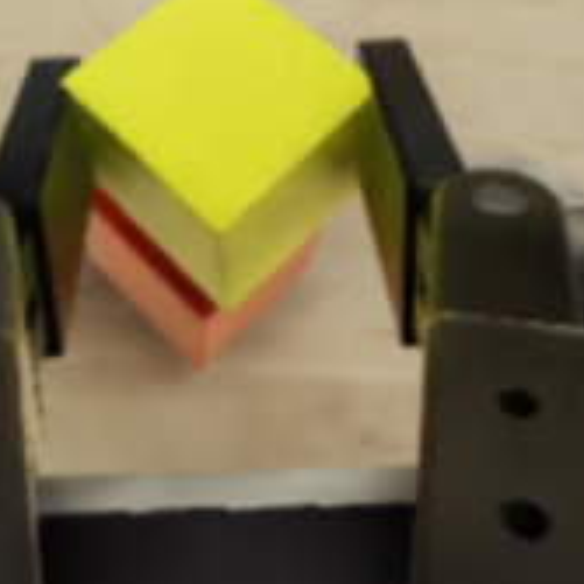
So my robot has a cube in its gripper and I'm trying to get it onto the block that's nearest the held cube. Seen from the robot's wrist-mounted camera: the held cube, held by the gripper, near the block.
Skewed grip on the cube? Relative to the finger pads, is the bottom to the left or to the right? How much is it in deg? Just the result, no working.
0 degrees

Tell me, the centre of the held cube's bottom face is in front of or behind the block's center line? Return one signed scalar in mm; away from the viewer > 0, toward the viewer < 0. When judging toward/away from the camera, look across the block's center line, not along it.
-1.9

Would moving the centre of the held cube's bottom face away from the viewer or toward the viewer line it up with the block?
Away

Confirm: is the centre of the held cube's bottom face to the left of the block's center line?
No

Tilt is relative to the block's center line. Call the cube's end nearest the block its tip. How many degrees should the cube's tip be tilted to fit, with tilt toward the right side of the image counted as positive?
-5°

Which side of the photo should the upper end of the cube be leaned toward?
The right.

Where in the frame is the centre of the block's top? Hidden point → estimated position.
(204, 192)

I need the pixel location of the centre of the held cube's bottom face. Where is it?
(226, 183)

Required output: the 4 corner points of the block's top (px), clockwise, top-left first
(74, 187), (205, 81), (335, 197), (204, 322)

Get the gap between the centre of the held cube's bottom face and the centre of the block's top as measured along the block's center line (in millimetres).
8.1

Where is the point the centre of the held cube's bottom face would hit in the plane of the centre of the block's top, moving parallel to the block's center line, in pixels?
(223, 205)

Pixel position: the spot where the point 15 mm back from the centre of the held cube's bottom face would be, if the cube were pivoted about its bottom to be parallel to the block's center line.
(231, 136)
